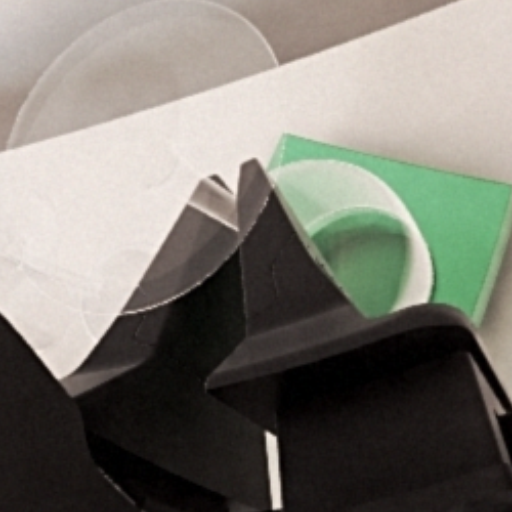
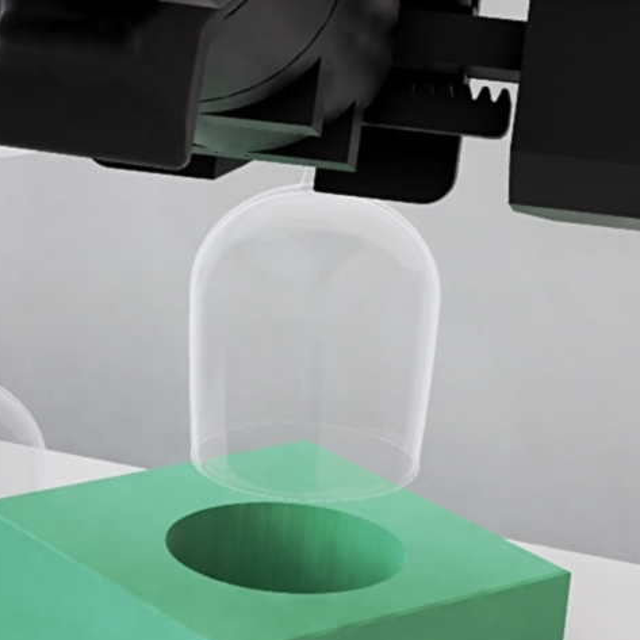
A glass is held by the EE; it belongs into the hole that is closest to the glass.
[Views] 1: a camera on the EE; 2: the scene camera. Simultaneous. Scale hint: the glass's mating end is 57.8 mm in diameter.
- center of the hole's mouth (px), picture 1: [359, 284]
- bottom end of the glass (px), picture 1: [355, 280]
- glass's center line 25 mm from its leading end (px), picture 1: [333, 268]
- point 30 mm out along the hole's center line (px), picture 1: [337, 270]
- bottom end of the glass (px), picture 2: [305, 461]
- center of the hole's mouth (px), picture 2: [286, 546]
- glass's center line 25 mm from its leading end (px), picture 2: [311, 362]
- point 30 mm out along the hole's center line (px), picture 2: [296, 429]
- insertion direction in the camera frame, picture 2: [-0.10, 0.94, 0.31]
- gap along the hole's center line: 23.7 mm
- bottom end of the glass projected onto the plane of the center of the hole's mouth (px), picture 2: [297, 554]
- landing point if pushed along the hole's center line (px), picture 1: [371, 290]

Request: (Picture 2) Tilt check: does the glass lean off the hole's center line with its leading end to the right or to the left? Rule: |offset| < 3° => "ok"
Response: ok

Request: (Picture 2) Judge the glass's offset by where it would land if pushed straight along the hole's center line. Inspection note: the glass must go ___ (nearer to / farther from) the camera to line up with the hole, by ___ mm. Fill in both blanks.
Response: Farther from, 4.5 mm

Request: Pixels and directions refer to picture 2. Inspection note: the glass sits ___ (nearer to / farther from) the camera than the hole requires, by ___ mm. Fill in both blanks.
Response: Nearer to, 4.5 mm

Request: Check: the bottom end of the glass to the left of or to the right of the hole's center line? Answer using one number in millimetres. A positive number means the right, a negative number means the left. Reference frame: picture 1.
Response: 4.3

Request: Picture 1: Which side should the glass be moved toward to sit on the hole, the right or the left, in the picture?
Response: left
